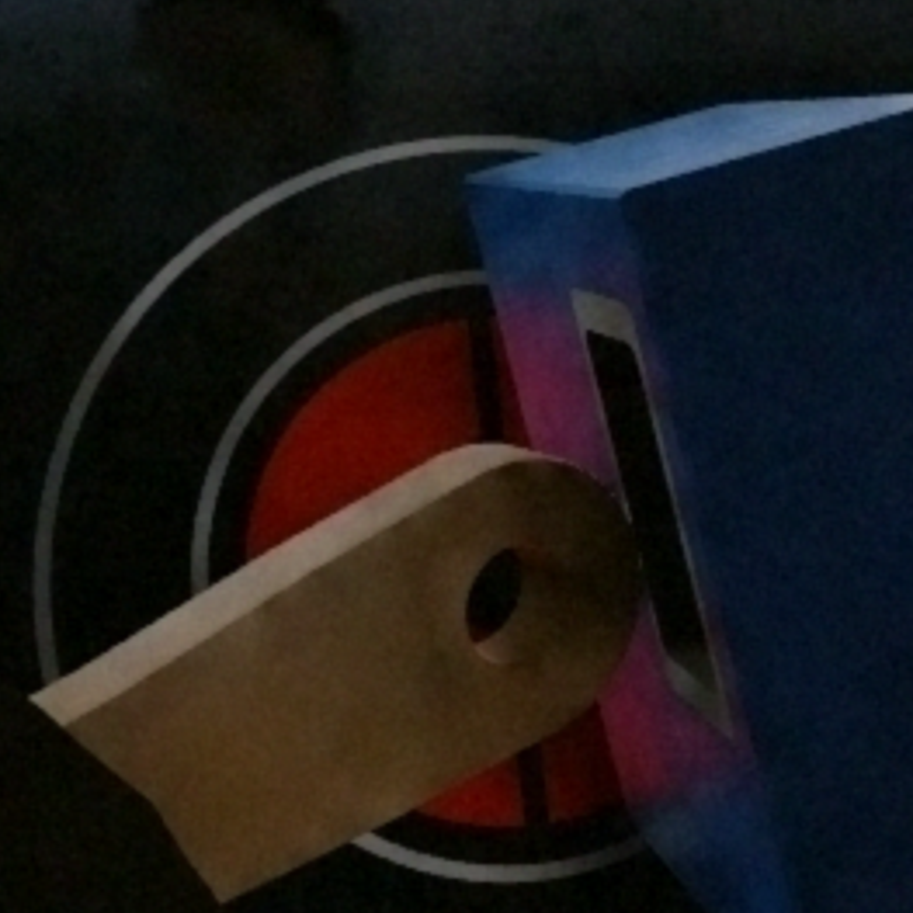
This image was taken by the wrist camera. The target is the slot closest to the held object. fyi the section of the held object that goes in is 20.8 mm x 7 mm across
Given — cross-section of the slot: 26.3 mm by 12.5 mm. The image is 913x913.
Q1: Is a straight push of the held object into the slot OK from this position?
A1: Not yet. Tilt the held object's rear end 9.5° up in the image and 16.3° away from the camera, pivoting on its leading end. Turn it 6.1° counterclockwise, as seen from its rear end. Shift the held object 2.5 mm towards the camera. Then guide it straight in.
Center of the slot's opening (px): (650, 509)
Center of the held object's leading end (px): (611, 531)
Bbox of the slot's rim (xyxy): [582, 327, 720, 700]
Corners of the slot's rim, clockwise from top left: (582, 327), (633, 345), (720, 700), (665, 653)
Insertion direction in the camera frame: [0.93, -0.29, 0.21]
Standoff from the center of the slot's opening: 2.7 mm
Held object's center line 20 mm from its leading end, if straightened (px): (350, 616)
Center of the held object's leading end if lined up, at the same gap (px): (616, 520)
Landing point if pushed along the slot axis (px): (645, 520)
